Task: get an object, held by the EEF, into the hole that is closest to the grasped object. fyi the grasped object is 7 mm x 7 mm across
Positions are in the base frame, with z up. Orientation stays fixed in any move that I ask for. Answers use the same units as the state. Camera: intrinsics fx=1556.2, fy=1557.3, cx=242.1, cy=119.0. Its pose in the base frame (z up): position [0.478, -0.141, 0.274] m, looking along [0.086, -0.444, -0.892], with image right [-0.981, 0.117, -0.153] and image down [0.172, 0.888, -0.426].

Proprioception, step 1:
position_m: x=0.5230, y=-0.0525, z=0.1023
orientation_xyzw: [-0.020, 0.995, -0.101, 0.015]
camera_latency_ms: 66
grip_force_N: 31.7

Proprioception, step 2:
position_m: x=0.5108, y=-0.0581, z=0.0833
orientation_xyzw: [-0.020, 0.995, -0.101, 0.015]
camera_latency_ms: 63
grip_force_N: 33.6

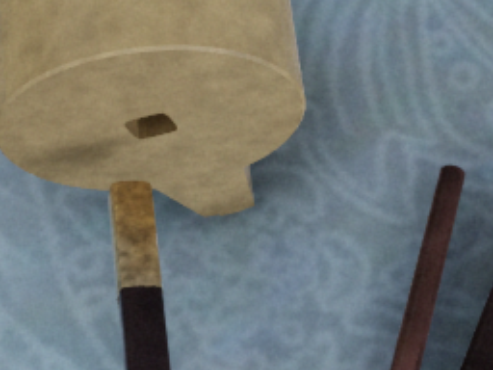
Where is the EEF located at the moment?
x=0.5108, y=-0.0581, z=0.0833
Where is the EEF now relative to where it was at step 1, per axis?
x=-0.0122, y=-0.0056, z=-0.0190
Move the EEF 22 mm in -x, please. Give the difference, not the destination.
x=-0.0220, y=0.0000, z=0.0000
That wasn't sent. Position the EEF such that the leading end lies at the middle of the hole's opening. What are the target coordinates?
x=0.5057, y=-0.0680, z=0.0855
